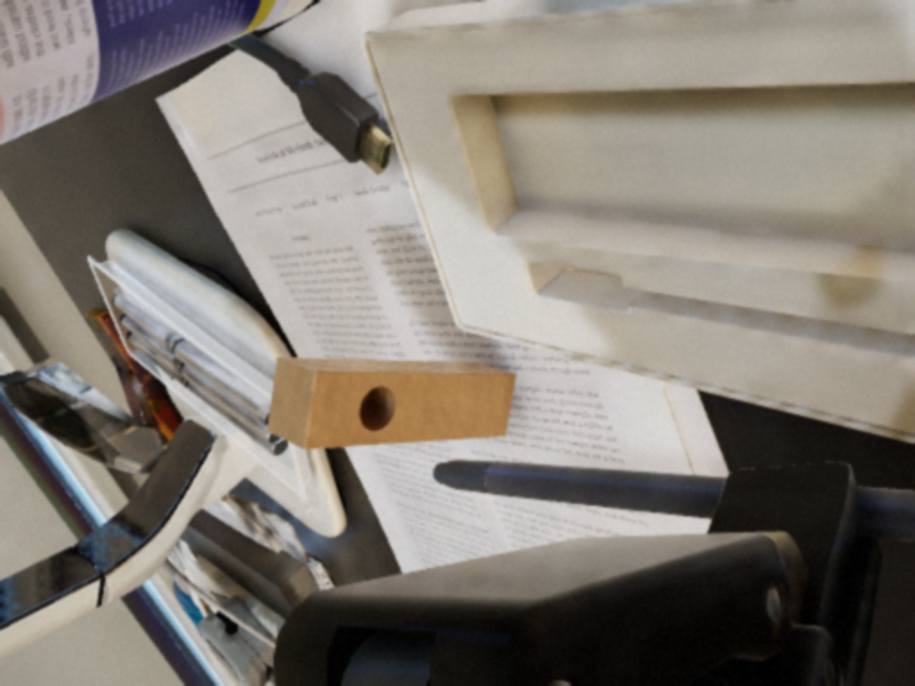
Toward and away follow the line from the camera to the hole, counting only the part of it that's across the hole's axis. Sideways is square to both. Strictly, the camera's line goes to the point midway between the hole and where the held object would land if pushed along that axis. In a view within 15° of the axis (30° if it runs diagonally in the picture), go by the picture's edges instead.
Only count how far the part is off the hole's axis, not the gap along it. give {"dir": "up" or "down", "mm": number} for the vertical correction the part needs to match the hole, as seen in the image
{"dir": "up", "mm": 10}

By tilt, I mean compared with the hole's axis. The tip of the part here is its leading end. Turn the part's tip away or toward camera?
toward

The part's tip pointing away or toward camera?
away

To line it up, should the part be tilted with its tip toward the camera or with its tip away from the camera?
Tilt it 6.8° with its tip toward the camera.

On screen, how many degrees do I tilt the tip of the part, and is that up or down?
12.3°, up
